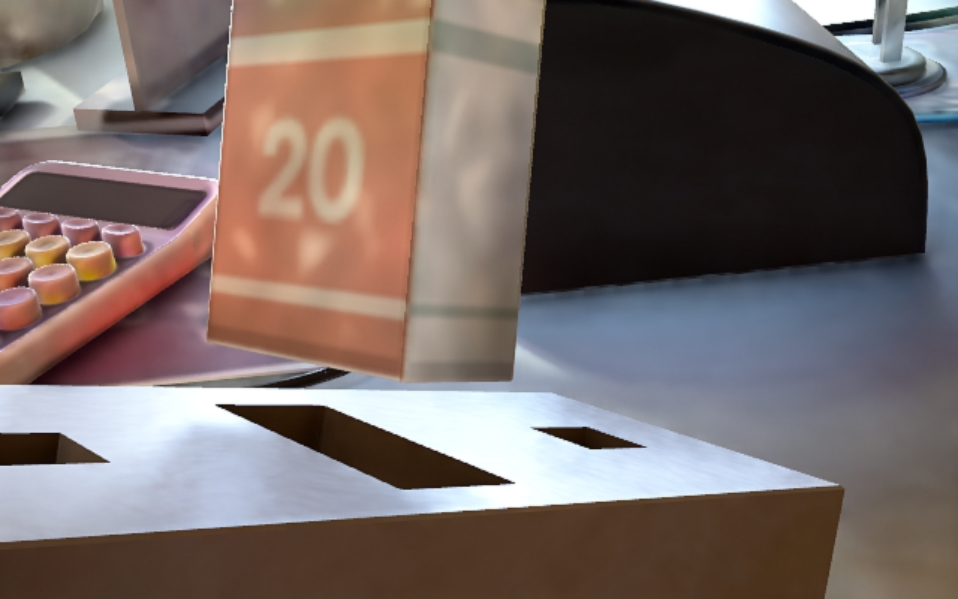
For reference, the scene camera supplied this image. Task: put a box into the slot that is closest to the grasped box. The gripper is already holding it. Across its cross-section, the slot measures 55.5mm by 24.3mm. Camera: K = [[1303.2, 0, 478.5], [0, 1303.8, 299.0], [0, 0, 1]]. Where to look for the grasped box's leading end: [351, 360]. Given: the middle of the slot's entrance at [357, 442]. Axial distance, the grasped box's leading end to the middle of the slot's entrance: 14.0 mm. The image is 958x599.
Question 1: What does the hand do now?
Swing the box's rear end 4° right and 3° toward the camera, pivoting on its leading end. Roll it 2° clockwise, as seen from its rear end. Move the box 3.1 mm right and 2.5 mm away from the camera. Then slide it straight in.
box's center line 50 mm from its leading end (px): [375, 61]
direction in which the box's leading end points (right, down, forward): [-0.09, 1.00, 0.04]
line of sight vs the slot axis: 78°
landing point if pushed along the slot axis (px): [338, 442]
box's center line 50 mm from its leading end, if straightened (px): [396, 62]
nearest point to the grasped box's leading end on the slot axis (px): [369, 361]
